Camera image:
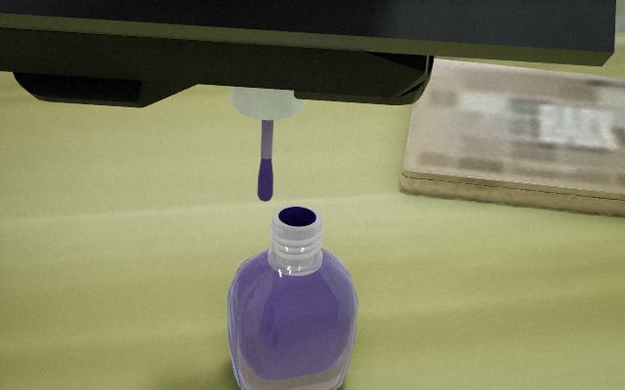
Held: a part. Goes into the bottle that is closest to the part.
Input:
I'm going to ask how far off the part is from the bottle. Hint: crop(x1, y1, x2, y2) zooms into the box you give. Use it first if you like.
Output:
crop(170, 70, 370, 270)
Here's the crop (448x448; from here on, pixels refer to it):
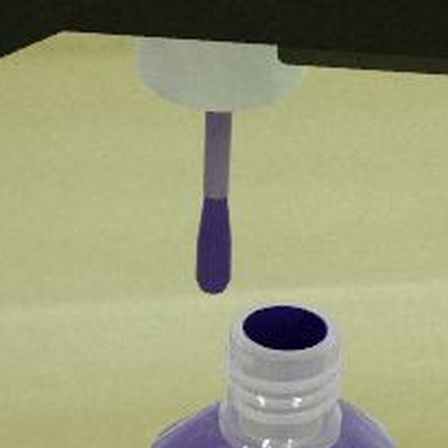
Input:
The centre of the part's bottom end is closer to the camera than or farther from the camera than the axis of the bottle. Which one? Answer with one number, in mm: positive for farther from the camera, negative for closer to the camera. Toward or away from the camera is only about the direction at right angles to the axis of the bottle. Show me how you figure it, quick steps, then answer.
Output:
Lower end at (212, 287), bottle at (285, 327)
Gap along the axis ≈ 2.6 mm
Pushed straight in, it lands at (212, 307)
Its miss has a component of 16.8 px farther from the camera
Scale that way ≈ 4.93 px/mm
Offset = 16.8 / 4.93 = 3.4 mm
So: 3.4
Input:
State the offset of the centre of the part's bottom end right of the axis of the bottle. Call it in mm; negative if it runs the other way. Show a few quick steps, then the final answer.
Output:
Lower end at (212, 287), bottle at (285, 327)
Gap along the axis ≈ 2.6 mm
Pushed straight in, it lands at (212, 307)
Its miss has a component of 74.2 px left
Scale that way ≈ 9.18 px/mm
Offset = 74.2 / 9.18 = 8.1 mm
So: -8.1
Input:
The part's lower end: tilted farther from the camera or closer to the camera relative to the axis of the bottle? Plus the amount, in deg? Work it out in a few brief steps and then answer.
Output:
Lower end at (212, 287)
20 mm back along its center line: (218, 132)
If it were straight, that would be at (218, 124)
The difference has a component of 7.4 px closer to the camera
At about 4.48 px/mm, that's 7.4 / 4.48 = 1.7 mm
Its rear end leans asin(1.7 / 20) = 5° that way, so its lower end points farther from the camera
So: farther, 5 degrees
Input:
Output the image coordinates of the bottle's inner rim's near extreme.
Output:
(285, 350)
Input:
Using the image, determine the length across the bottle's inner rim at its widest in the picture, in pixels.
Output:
83 px
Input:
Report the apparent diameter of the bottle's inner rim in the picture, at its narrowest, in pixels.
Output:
45 px
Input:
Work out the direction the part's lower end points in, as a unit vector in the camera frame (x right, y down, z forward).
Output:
[-0.06, 0.81, 0.59]
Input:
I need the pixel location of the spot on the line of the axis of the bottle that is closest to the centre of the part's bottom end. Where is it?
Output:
(286, 306)
